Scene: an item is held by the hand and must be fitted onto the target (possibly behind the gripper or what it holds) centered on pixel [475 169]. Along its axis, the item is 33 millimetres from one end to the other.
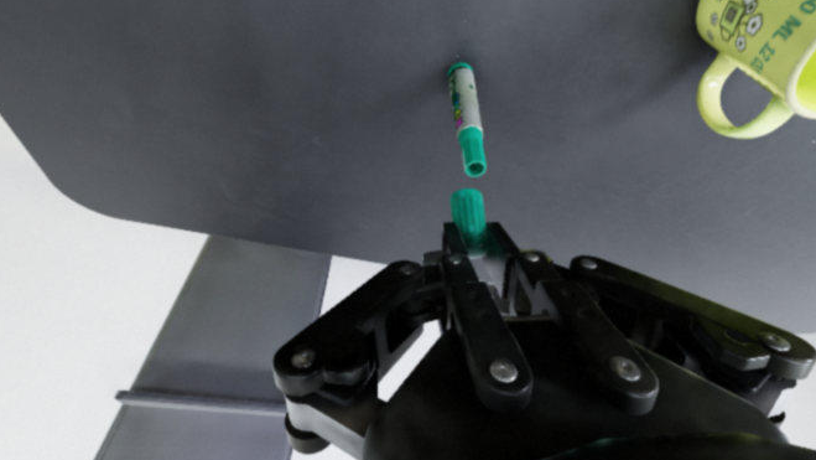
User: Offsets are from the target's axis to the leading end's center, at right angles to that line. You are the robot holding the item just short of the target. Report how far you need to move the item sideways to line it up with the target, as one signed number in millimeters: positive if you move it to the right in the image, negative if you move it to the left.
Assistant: +7.6 mm
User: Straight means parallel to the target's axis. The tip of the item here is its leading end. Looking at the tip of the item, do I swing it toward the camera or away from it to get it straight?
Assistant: Away
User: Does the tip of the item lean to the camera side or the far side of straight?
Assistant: It leans to the camera side, by 8.7°.
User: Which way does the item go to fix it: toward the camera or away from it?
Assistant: Away from the camera, 4.8 mm.
